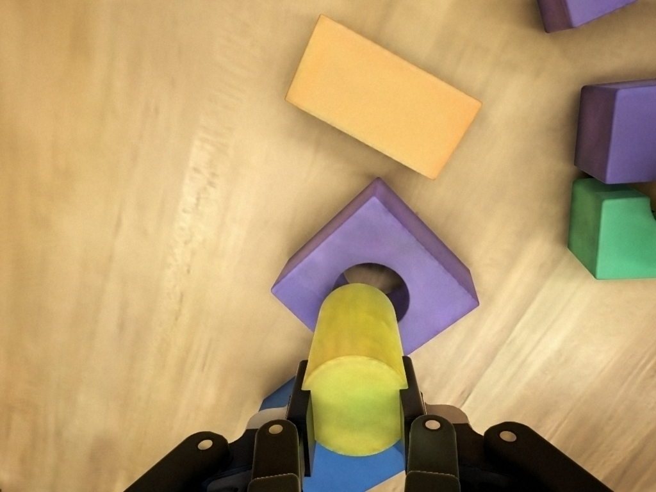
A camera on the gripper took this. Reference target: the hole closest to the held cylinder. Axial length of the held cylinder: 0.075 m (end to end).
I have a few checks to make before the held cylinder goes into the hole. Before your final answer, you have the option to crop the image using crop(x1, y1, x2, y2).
crop(200, 212, 480, 492)
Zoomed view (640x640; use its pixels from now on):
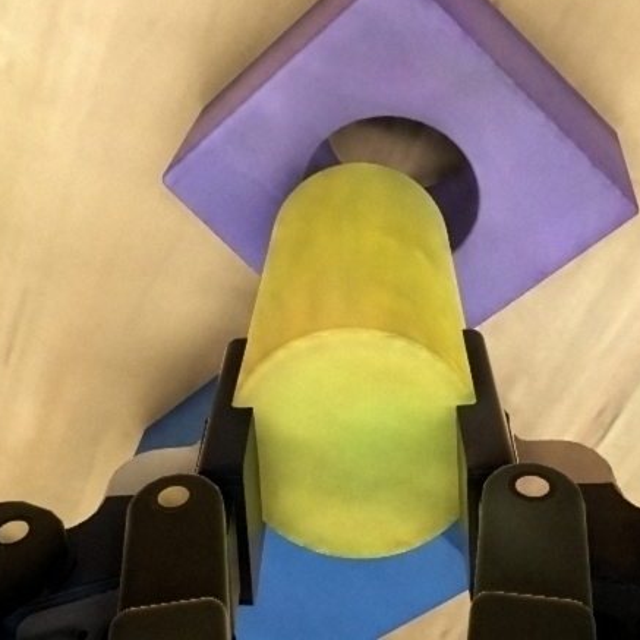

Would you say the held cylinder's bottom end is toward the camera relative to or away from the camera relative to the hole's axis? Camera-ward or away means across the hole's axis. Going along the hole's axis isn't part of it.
away

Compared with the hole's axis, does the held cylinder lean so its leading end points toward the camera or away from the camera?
away

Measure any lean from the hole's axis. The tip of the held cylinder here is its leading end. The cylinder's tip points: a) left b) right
a
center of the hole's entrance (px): (389, 196)
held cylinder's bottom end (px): (359, 244)
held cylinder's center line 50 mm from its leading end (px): (356, 363)
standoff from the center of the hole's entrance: 7.1 mm
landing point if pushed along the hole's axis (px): (362, 228)
